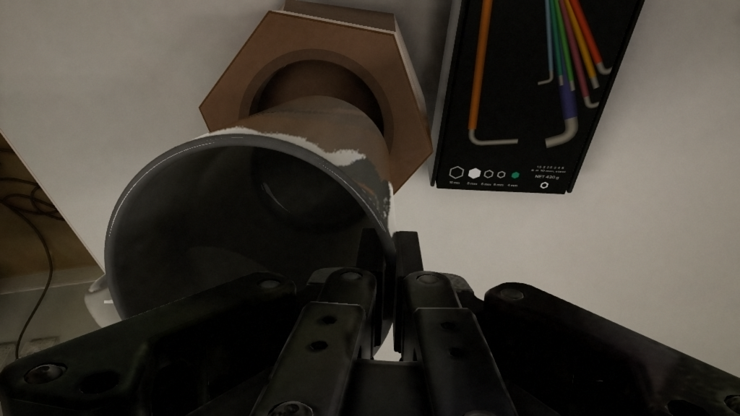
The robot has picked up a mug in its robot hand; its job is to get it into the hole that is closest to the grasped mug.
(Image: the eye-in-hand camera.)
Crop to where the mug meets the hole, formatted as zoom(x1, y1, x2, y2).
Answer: zoom(180, 0, 490, 310)
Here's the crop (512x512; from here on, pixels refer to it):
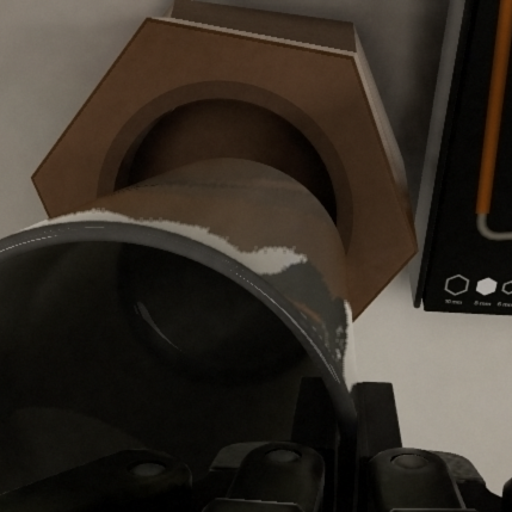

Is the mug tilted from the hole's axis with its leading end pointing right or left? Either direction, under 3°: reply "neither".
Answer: neither

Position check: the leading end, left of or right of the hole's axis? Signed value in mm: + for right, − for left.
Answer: +6.2

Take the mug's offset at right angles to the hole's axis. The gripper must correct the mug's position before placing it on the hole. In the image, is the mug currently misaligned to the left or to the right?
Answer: To the right

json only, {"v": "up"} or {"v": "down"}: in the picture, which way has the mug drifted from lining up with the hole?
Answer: {"v": "down"}

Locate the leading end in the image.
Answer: [231, 275]

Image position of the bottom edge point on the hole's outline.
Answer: [227, 322]

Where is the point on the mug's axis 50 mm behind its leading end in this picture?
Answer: [199, 326]

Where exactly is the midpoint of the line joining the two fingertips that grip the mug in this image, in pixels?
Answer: [346, 428]

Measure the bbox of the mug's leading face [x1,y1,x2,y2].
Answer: [116, 158, 346, 383]

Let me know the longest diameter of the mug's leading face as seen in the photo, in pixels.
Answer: 235 px

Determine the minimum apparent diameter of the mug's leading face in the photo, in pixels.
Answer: 221 px

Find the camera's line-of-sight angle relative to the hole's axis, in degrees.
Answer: 14.9°

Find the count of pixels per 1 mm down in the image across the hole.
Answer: 3.1

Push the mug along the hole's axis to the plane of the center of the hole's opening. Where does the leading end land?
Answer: [243, 253]

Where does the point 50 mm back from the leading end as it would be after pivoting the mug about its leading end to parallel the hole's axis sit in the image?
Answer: [200, 327]
